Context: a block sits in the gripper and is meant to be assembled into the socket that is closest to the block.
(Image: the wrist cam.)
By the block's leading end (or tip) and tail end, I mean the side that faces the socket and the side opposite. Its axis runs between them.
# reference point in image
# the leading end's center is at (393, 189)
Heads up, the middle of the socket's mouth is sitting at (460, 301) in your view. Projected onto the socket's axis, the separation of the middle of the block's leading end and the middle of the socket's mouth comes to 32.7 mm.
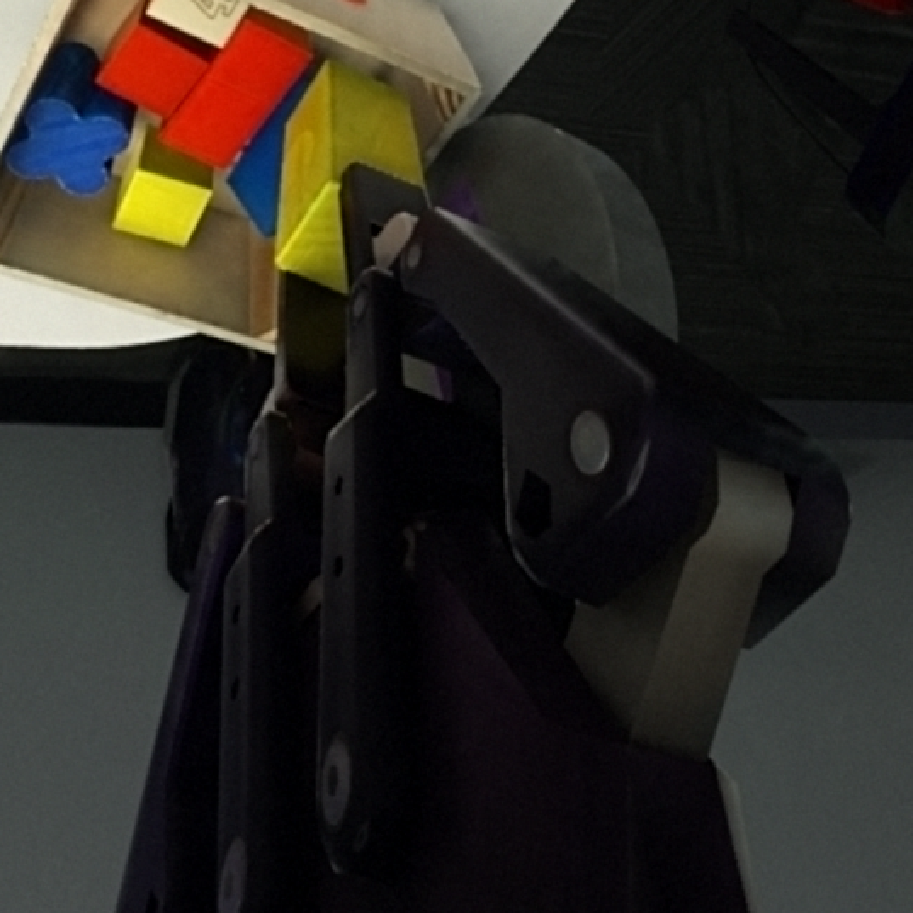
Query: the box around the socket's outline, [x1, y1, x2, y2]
[407, 182, 535, 451]

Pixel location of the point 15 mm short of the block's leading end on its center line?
(347, 168)

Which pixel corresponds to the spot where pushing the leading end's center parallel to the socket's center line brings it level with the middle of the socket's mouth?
(484, 228)

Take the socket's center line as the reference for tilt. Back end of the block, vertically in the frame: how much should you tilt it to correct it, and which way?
2°, down

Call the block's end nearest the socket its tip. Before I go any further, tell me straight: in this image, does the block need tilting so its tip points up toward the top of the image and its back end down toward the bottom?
Yes

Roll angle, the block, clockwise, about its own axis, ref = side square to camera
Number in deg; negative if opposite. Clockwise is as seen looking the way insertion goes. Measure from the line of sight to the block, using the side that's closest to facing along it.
34

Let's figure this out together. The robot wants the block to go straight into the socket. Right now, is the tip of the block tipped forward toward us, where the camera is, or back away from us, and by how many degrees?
Forward toward us, 6 degrees.

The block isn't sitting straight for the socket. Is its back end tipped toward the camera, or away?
Away

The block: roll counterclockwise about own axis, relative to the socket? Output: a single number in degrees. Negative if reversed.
0
